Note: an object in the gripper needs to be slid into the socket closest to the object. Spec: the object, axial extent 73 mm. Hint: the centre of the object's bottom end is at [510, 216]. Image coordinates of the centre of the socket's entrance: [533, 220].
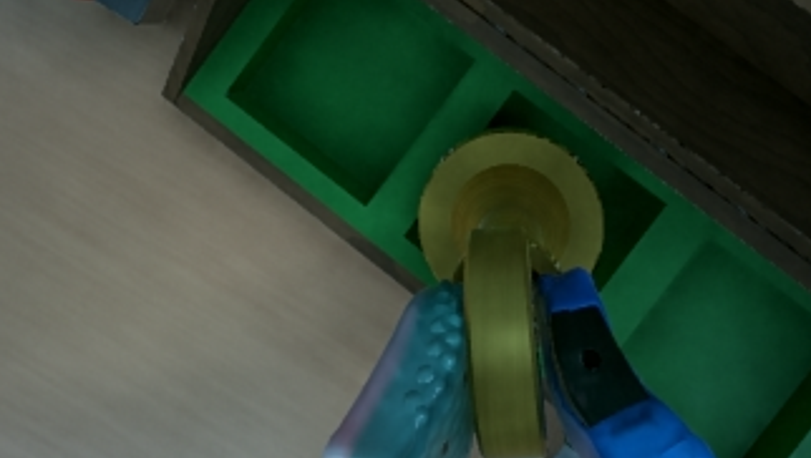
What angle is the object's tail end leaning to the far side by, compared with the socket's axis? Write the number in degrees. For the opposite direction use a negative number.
-1
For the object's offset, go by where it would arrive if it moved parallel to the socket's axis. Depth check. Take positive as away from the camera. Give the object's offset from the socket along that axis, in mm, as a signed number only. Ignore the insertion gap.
-2
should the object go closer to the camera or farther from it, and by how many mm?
farther from the camera, 2 mm
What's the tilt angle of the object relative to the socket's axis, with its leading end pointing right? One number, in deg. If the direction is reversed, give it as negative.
0
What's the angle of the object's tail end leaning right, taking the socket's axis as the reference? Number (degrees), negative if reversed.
0
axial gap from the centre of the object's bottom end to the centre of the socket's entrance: 4 mm
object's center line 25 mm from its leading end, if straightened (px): [509, 255]
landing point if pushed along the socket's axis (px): [510, 211]
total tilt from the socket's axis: 1°
